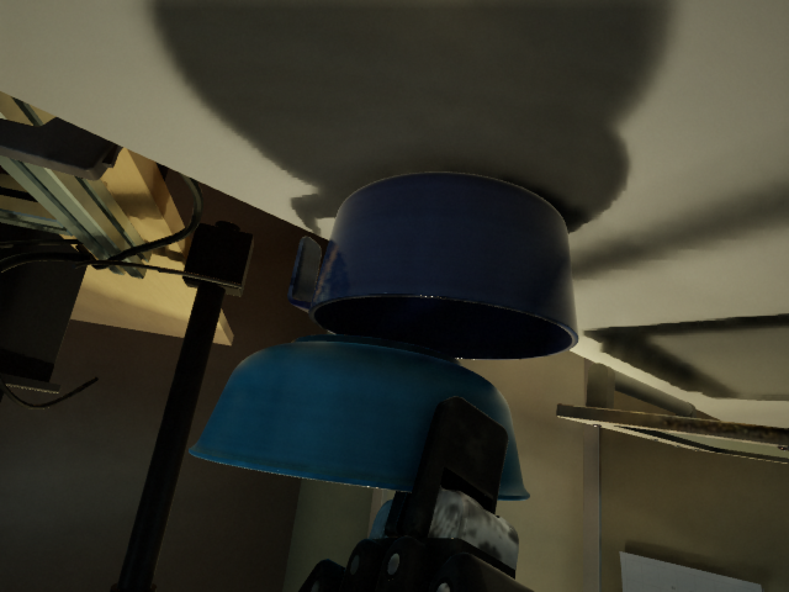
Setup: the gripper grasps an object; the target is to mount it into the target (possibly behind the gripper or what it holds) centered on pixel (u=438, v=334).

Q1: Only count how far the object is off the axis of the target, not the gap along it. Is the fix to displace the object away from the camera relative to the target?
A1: Yes
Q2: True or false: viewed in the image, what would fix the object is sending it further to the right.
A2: True
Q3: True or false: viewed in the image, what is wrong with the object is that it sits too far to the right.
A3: False
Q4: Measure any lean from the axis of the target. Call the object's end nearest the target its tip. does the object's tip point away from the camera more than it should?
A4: yes
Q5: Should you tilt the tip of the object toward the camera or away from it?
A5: toward
